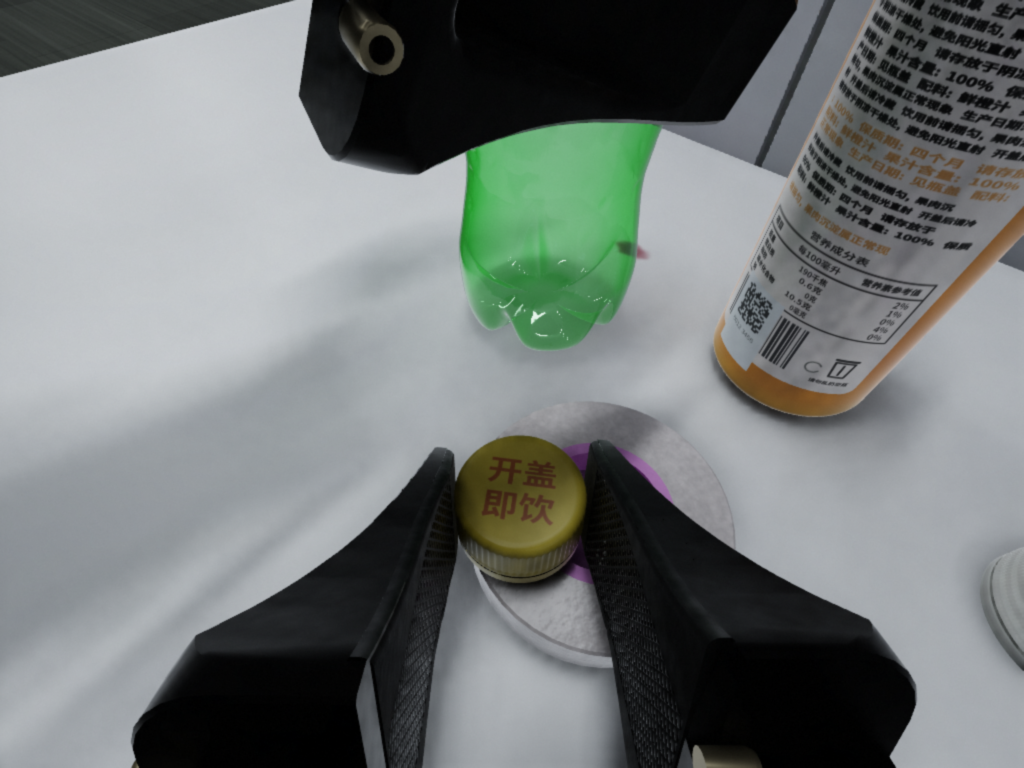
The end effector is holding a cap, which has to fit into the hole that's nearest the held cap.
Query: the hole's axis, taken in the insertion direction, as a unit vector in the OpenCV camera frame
[-0.02, 0.61, 0.79]

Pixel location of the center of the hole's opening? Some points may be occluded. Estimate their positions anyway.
(599, 507)

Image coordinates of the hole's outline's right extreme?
(663, 524)

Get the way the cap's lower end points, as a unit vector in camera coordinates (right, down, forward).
[-0.01, 0.62, 0.78]

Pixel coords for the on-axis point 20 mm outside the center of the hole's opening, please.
(613, 471)

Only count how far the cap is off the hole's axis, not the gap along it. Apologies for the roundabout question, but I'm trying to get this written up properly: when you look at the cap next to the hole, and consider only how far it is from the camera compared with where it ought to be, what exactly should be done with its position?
Move it farther from the camera

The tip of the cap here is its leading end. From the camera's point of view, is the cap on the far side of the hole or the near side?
The near side

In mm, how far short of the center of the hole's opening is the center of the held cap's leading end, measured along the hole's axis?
3.7 mm

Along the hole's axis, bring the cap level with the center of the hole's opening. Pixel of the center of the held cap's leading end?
(518, 525)

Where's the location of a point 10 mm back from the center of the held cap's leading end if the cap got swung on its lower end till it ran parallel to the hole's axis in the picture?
(520, 503)

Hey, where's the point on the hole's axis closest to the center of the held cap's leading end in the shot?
(601, 501)

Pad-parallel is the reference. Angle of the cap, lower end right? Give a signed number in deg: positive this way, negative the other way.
0.7

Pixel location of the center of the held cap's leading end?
(519, 520)
